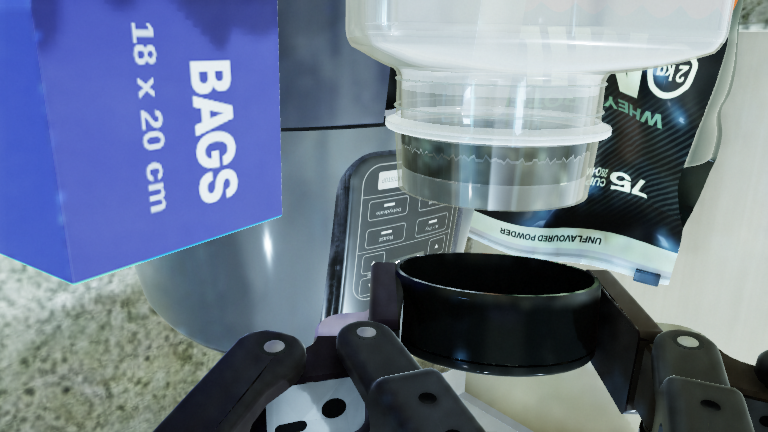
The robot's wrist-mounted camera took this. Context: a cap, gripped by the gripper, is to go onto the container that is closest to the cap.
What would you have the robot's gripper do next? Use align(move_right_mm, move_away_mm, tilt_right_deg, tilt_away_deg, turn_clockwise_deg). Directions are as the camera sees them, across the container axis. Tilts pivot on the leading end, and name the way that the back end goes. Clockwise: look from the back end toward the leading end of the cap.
align(-2.6, 0.5, -1, 9, 0)
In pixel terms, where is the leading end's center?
[494, 270]
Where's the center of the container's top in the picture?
[490, 186]
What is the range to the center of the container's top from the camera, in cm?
15.6 cm
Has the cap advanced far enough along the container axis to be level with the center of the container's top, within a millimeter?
No
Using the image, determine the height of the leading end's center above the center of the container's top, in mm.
23 mm
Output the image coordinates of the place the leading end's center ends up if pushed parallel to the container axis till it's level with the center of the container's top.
[500, 187]
